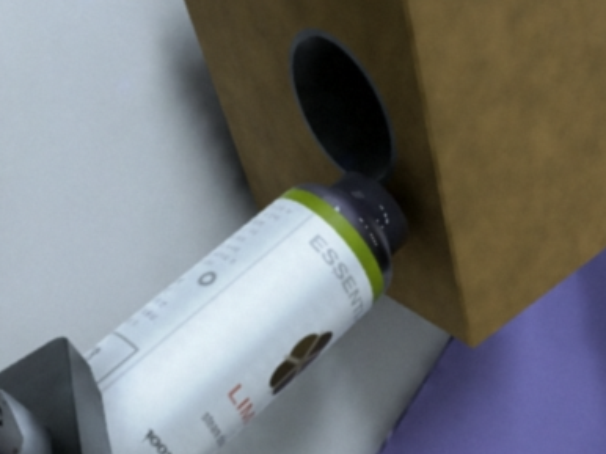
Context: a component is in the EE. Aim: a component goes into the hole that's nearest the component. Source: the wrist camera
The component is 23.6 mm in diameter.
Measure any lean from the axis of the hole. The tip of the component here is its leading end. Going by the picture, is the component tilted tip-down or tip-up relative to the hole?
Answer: tip-up
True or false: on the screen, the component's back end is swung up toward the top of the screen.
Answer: False
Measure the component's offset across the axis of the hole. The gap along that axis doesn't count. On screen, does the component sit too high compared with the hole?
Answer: No
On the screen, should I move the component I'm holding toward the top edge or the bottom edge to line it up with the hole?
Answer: top
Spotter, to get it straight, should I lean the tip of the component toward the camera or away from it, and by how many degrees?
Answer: Toward the camera, 2°
